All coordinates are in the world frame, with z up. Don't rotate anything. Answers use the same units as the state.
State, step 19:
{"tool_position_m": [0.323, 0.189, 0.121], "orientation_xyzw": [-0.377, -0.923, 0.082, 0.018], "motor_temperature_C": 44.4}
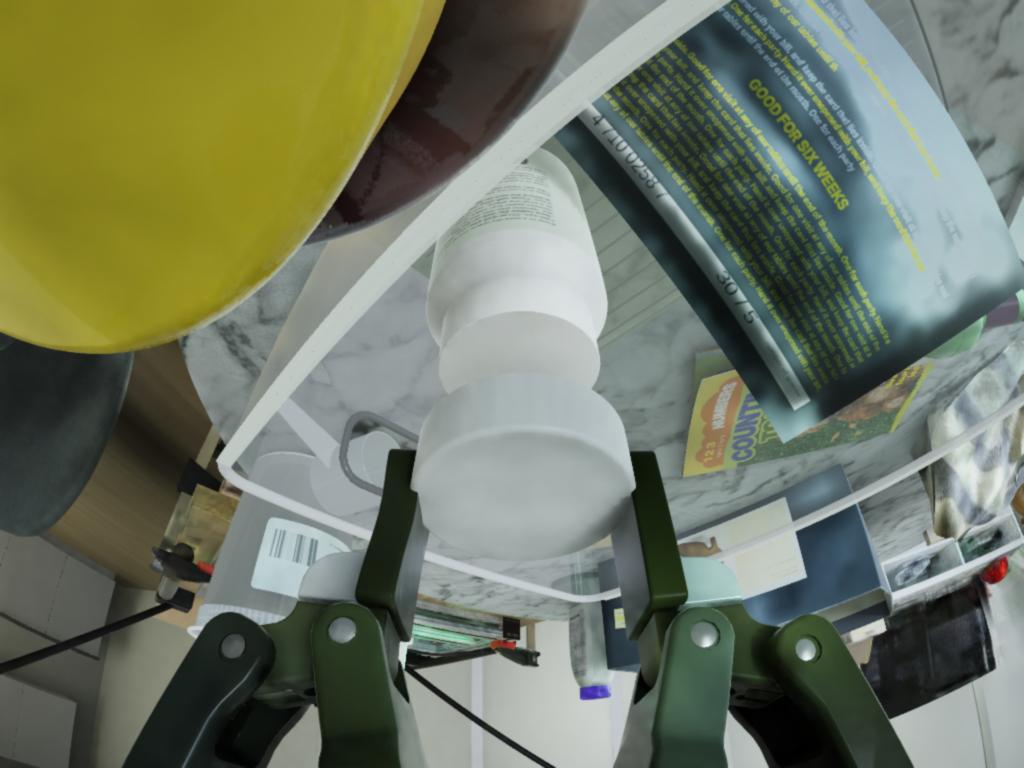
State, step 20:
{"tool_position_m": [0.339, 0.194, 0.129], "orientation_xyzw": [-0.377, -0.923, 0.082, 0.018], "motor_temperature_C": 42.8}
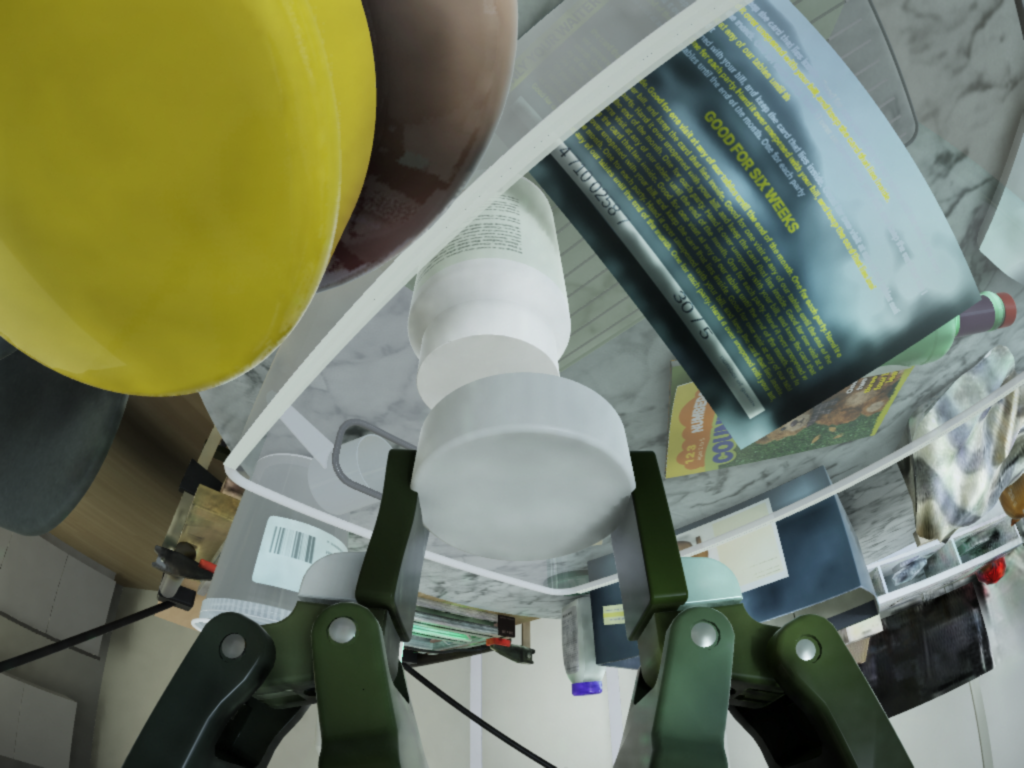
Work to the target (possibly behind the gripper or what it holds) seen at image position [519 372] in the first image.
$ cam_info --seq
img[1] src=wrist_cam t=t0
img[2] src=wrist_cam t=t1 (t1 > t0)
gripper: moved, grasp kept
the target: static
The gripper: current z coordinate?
0.129
